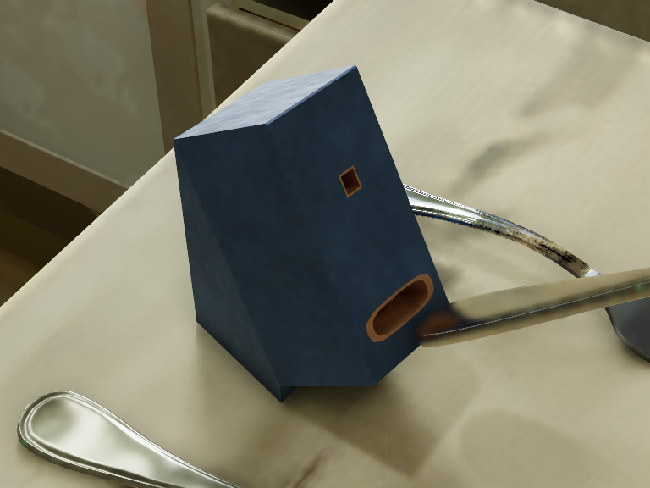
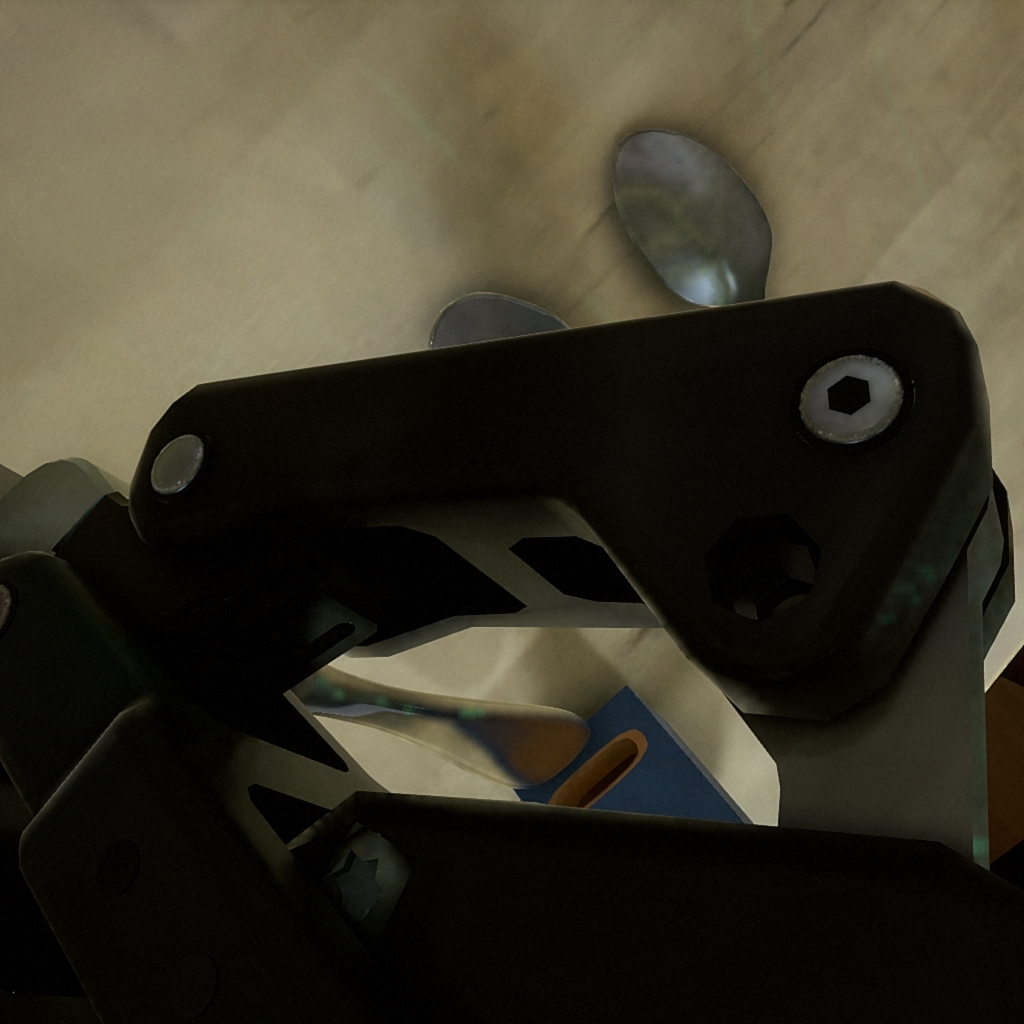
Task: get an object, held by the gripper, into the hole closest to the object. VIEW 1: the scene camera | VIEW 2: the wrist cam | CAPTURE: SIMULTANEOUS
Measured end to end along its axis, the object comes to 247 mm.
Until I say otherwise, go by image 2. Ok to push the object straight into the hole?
No. Tilt the object's rear end 8° up in the image, pivoting on its leading end. Shift the object 7 mm right and 5 mm down in the image. Then guide it straight in.
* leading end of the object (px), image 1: (424, 327)
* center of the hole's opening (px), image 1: (400, 307)
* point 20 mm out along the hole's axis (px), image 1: (455, 304)
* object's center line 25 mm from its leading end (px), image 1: (495, 312)
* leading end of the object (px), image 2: (566, 756)
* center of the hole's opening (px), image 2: (596, 776)
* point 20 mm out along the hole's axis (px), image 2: (568, 757)
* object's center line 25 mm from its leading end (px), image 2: (524, 746)
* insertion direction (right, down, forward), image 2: [0.40, 0.42, 0.81]
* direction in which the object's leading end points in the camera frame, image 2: [0.42, 0.29, 0.86]
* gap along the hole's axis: 3 mm
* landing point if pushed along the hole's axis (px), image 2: (570, 759)
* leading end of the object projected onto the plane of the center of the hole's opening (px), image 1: (416, 328)
